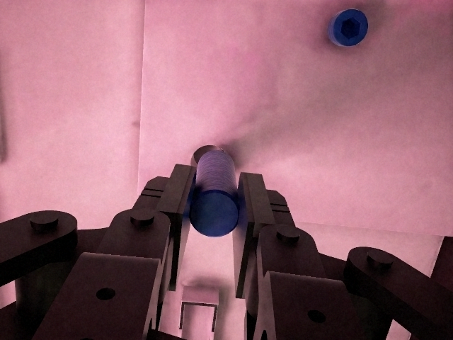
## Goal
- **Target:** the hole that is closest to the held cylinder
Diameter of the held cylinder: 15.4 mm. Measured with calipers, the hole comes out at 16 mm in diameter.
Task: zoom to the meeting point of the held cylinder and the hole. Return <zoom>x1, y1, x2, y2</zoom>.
<zoom>170, 100, 300, 230</zoom>
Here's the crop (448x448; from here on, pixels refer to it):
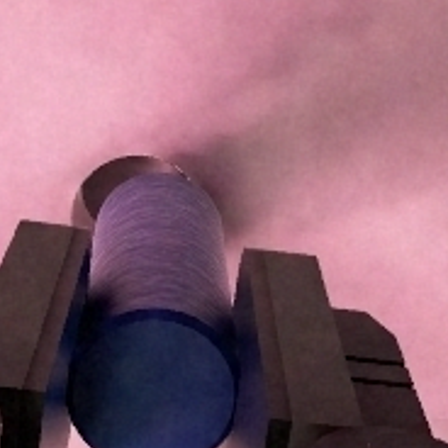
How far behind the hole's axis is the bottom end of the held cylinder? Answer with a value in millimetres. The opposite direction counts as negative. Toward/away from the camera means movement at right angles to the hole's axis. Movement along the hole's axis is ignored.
0
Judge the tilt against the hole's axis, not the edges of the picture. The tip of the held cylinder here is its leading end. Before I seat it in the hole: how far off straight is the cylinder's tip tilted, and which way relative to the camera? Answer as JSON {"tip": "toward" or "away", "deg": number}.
{"tip": "away", "deg": 2}
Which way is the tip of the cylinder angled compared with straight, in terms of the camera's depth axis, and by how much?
Away from the camera, 2°
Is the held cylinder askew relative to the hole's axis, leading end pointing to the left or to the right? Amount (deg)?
0°
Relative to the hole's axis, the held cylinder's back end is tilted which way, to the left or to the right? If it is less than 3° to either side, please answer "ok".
ok
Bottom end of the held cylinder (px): [159, 232]
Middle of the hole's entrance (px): [137, 218]
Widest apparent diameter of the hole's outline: 130 px
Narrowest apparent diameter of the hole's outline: 123 px
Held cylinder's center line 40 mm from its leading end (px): [155, 356]
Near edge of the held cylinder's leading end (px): [163, 170]
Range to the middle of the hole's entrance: 16.1 cm
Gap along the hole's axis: 4 mm
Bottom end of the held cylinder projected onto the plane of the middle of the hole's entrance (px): [159, 222]
